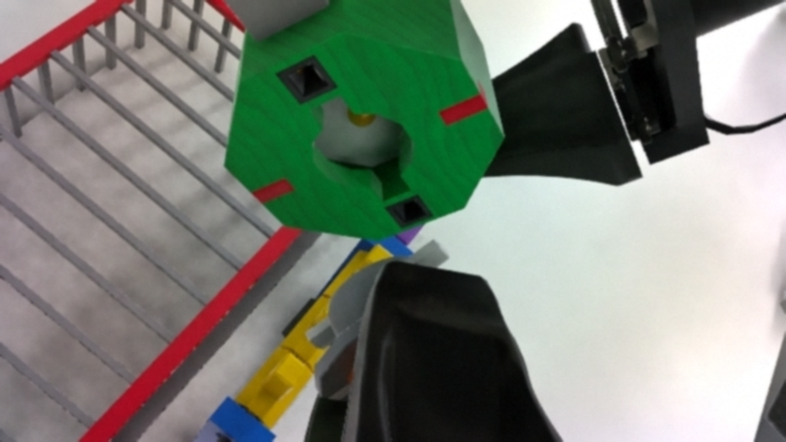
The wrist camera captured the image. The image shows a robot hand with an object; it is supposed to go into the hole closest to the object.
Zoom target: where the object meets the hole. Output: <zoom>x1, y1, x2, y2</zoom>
<zoom>170, 0, 540, 370</zoom>
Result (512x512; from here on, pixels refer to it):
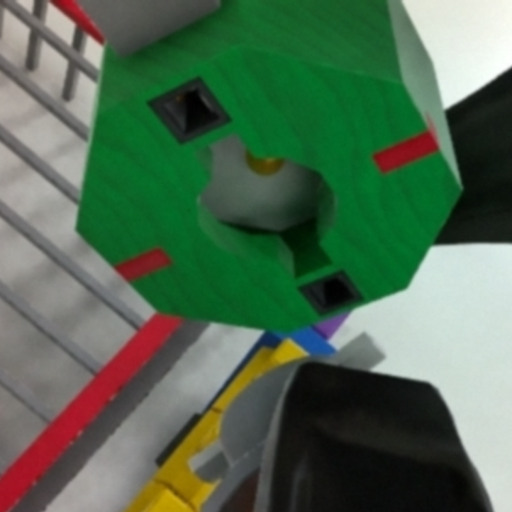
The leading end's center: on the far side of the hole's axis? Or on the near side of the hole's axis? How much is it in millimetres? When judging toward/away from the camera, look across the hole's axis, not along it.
far side, 2.2 mm
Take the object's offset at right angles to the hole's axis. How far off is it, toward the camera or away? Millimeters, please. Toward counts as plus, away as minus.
-2.2 mm
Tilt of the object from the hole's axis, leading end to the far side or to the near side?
near side
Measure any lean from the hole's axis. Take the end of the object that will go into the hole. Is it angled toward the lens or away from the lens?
Toward the lens
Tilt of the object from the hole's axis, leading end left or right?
left
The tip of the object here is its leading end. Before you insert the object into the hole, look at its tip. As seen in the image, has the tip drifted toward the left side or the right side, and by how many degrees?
The left side, 25 degrees
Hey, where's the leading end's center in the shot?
(280, 396)
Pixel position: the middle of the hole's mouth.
(267, 211)
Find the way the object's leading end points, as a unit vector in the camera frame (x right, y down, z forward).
[-0.47, -0.75, 0.47]
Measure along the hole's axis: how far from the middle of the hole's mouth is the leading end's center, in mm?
39.8 mm
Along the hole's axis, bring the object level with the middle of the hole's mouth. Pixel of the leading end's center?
(271, 219)
